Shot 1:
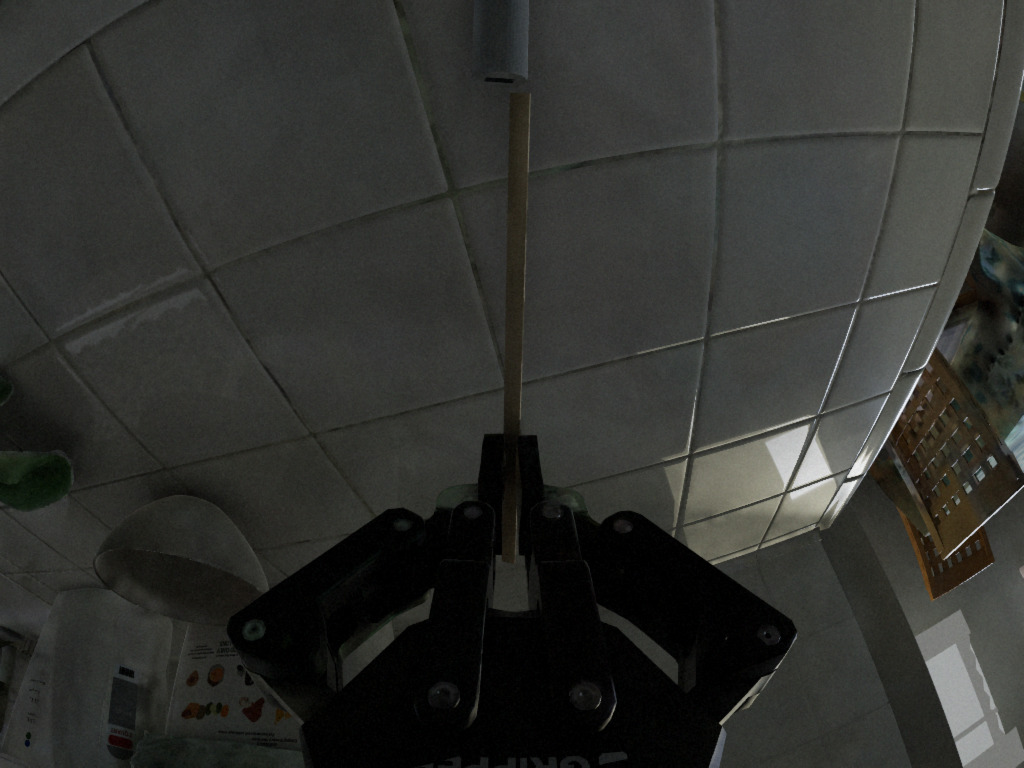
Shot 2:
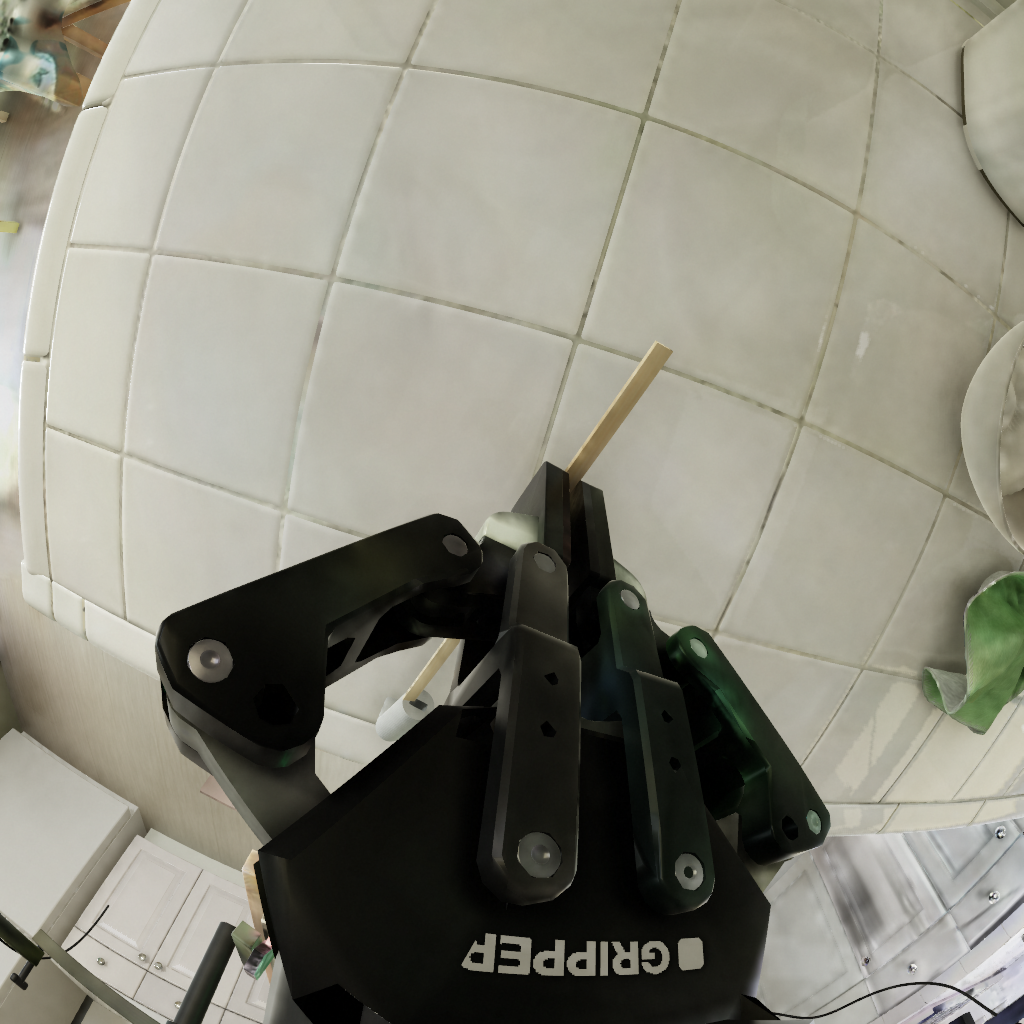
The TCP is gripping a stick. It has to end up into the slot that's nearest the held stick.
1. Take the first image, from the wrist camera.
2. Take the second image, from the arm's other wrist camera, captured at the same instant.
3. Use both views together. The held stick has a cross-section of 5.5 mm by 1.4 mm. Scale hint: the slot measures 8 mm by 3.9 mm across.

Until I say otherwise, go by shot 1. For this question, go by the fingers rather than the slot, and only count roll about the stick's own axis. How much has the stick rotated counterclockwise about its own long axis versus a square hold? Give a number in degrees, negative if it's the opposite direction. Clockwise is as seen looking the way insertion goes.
15
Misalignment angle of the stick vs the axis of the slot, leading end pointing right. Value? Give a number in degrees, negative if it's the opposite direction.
0
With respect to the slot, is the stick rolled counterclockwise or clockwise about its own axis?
Counterclockwise
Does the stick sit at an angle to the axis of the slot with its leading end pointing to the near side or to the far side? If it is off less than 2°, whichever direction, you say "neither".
Near side
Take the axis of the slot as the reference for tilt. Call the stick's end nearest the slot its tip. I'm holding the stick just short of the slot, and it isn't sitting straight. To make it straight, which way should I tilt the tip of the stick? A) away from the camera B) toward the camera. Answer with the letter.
A
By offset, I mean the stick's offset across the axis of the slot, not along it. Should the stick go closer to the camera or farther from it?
Farther
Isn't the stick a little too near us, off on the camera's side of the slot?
Yes
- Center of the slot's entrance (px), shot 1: [499, 80]
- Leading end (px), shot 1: [520, 92]
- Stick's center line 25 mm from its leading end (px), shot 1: [518, 182]
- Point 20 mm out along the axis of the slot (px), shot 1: [497, 150]
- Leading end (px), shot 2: [408, 699]
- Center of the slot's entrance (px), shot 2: [418, 704]
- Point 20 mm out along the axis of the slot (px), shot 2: [433, 691]
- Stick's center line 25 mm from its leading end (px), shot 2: [429, 670]
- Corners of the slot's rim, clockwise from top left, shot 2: [412, 696], [428, 704], [424, 712], [408, 703]
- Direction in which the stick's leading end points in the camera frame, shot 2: [-0.47, 0.70, 0.53]
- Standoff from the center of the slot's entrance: 3.8 mm
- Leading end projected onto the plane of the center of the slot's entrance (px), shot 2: [406, 701]
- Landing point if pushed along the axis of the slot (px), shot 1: [520, 79]
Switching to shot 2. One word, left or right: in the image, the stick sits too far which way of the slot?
left
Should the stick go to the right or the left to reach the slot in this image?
The right
